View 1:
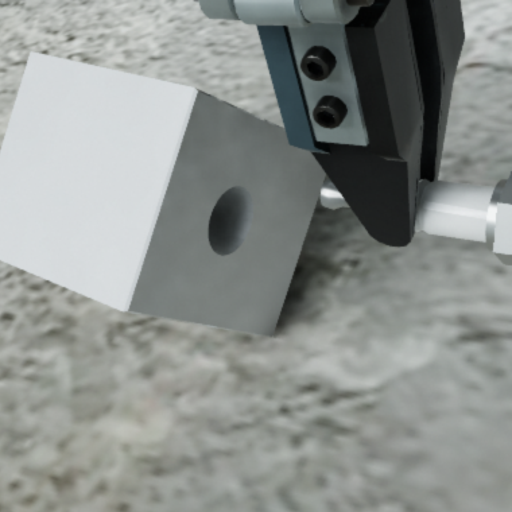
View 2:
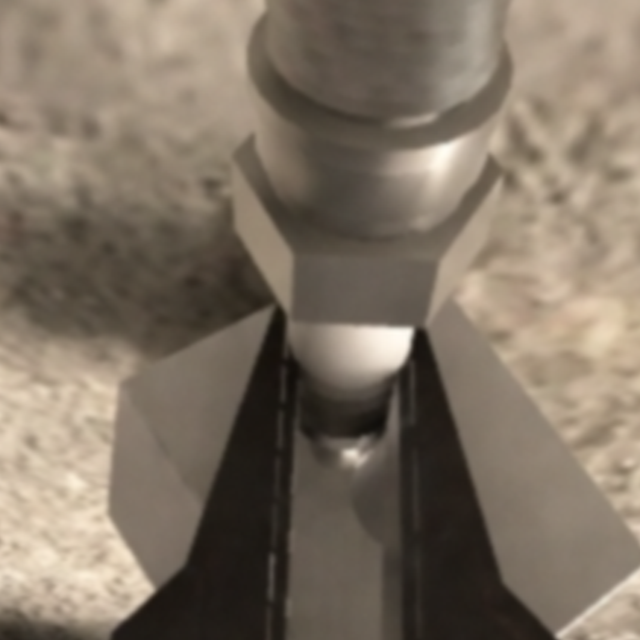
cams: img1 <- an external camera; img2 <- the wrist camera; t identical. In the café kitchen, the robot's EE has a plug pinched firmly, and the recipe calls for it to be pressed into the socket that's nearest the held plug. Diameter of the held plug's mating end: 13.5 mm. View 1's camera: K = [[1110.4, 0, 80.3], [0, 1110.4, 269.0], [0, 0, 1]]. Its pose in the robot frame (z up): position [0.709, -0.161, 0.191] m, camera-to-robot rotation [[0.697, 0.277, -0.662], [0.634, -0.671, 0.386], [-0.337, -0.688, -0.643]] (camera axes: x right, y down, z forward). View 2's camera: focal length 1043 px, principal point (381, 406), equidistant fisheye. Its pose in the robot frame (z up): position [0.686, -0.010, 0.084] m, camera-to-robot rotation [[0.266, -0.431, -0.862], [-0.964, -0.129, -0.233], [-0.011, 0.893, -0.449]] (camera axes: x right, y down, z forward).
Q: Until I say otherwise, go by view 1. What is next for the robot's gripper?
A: Tilt the plug's tail end 8° down in the image and 8° closer to the camera, pivoting on its leading end. Move the plug 11.1 mm down in the image and 6.4 mm closer to the camera. Then slide it straight in.
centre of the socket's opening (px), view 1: (231, 221)
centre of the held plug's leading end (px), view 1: (326, 192)
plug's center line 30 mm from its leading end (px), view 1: (475, 212)
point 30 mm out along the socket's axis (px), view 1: (354, 260)
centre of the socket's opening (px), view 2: (410, 496)
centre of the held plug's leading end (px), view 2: (337, 446)
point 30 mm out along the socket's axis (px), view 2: (502, 384)
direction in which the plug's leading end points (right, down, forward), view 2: [-0.08, 0.47, 0.88]
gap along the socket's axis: 15.8 mm
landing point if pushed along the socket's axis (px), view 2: (306, 500)
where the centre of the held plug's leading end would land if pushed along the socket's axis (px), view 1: (263, 175)
